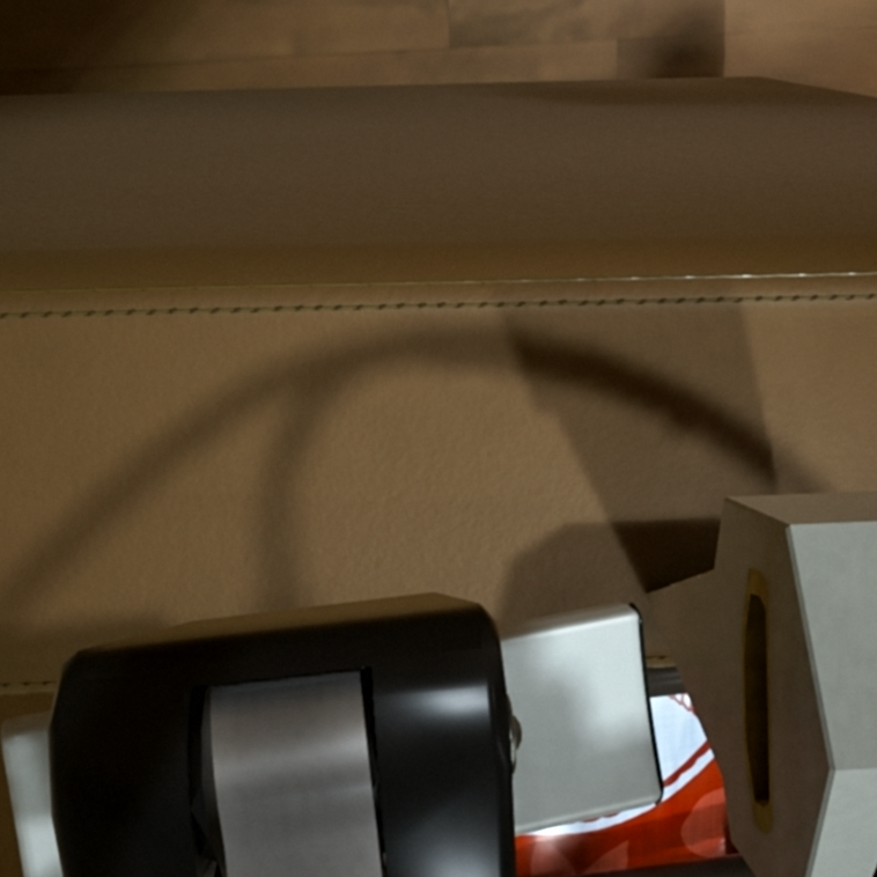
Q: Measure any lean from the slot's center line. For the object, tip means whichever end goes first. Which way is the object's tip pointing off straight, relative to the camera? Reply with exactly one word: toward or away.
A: away
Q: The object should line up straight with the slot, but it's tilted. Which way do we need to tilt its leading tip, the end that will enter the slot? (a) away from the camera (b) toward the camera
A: b
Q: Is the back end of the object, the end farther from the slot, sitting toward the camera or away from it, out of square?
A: Toward the camera
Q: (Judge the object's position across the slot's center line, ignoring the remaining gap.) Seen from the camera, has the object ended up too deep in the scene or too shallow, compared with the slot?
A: Too shallow
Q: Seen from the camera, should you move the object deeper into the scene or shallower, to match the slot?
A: Deeper
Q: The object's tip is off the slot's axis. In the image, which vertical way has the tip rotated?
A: Up
